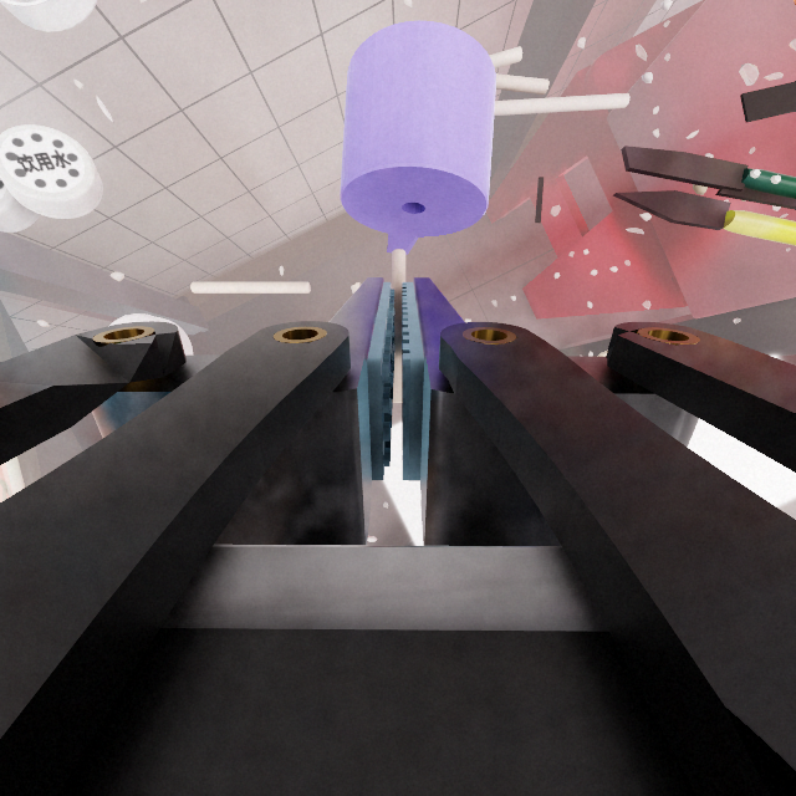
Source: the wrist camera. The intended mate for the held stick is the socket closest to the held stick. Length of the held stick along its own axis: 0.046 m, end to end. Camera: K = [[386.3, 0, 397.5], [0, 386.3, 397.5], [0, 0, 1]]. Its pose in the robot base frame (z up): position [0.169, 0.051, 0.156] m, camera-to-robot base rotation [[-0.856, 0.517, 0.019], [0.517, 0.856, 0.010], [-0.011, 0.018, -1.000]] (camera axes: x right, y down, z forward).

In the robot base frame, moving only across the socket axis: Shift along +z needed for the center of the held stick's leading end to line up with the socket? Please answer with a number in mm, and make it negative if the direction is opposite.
4

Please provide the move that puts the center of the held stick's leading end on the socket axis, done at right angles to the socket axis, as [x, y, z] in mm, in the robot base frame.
[-3.0, 2.1, 3.8]

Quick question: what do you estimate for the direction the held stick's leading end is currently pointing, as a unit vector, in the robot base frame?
[-0.52, -0.85, -0.03]

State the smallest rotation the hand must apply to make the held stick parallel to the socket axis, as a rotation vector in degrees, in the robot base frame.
[-1, 1, -3]

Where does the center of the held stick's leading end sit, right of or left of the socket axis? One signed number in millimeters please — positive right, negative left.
-4

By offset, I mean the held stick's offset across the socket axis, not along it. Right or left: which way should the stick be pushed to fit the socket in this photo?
It should be pushed to the right.
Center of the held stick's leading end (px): (398, 250)

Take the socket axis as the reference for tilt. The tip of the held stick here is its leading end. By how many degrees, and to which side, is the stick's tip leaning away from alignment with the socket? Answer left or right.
3 degrees, left
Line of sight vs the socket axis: 65 degrees
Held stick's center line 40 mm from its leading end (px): (398, 383)

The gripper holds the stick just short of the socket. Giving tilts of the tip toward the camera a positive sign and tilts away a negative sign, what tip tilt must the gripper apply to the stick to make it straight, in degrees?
+2°

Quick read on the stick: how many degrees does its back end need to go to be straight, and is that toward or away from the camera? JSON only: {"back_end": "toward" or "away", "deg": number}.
{"back_end": "away", "deg": 2}
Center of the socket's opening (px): (413, 208)
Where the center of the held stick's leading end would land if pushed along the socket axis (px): (401, 213)
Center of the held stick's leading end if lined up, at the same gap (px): (411, 246)

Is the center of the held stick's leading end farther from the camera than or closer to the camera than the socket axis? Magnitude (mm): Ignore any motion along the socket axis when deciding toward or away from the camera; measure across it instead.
Farther, 4 mm

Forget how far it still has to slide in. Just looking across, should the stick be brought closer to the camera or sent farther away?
closer
